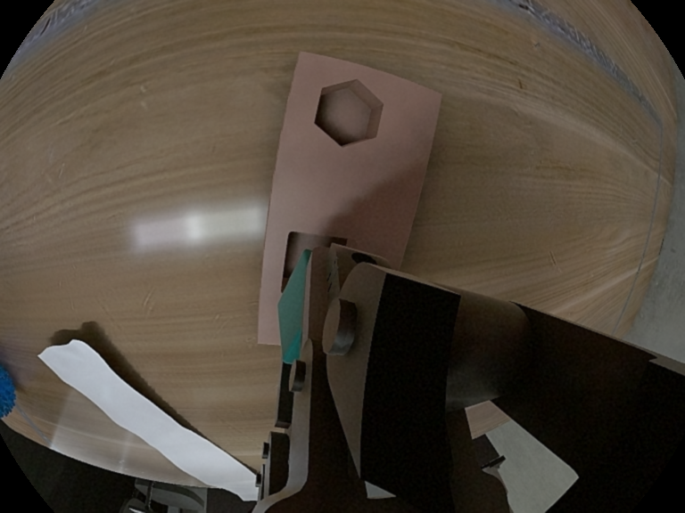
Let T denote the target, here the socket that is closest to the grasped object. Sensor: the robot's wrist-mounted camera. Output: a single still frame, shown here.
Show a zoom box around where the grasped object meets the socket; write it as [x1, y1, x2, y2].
[250, 160, 420, 330]
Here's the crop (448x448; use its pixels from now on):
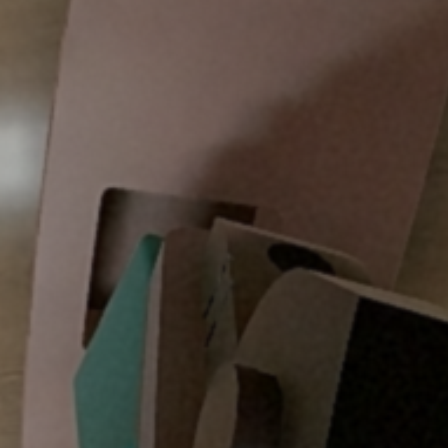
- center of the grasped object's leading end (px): (196, 333)
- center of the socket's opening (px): (180, 282)
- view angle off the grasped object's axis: 42 degrees
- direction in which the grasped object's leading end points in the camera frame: [-0.24, -0.55, 0.80]
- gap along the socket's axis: 16.1 mm
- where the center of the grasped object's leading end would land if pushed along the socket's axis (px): (181, 283)
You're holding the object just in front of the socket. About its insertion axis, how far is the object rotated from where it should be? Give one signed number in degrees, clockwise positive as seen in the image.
+13°
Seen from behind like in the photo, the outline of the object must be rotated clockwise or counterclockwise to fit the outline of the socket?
counterclockwise
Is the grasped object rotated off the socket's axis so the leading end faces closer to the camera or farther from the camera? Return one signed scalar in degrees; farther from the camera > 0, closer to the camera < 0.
-12
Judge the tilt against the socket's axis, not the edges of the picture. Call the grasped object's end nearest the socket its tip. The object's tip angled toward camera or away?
toward
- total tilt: 12 degrees
